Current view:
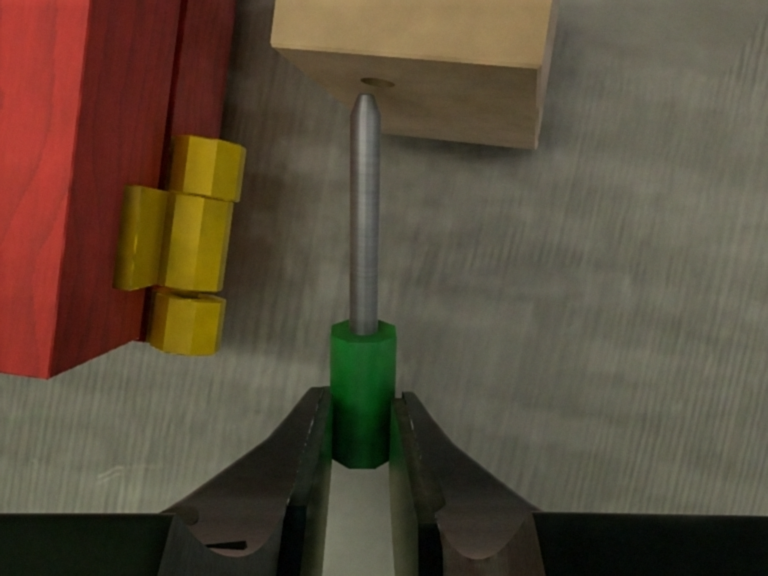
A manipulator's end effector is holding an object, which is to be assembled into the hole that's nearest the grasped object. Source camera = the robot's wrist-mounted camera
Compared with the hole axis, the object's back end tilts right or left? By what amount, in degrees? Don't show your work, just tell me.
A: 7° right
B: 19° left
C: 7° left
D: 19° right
A

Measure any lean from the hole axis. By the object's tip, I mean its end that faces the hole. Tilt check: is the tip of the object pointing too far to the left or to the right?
left

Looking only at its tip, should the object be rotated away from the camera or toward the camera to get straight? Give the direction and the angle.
Away from the camera, 13°

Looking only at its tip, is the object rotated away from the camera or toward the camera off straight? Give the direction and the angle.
Toward the camera, 13°
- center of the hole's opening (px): (377, 82)
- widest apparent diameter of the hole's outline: 35 px
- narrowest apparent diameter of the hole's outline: 8 px
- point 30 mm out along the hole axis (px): (356, 239)
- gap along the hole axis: 2 mm
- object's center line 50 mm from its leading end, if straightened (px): (330, 351)
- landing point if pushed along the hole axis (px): (367, 80)
